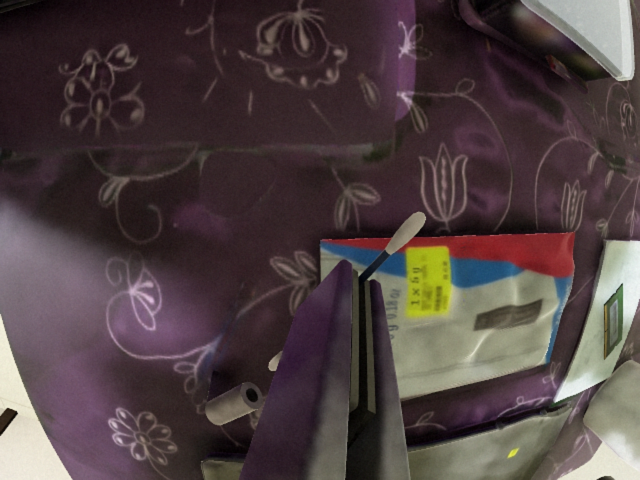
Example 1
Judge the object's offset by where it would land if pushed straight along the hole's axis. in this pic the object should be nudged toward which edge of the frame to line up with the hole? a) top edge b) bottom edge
b
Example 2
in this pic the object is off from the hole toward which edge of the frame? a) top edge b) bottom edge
a
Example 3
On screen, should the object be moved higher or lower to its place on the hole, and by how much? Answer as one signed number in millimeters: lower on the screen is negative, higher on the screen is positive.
-5.9 mm
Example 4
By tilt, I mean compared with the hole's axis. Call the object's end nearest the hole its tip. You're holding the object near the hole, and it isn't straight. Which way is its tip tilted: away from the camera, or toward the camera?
away
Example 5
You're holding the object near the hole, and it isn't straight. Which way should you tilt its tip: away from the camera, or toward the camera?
toward
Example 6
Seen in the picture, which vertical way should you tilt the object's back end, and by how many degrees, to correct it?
Down, 9°
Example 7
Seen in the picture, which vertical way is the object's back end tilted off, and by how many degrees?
Up, 9°
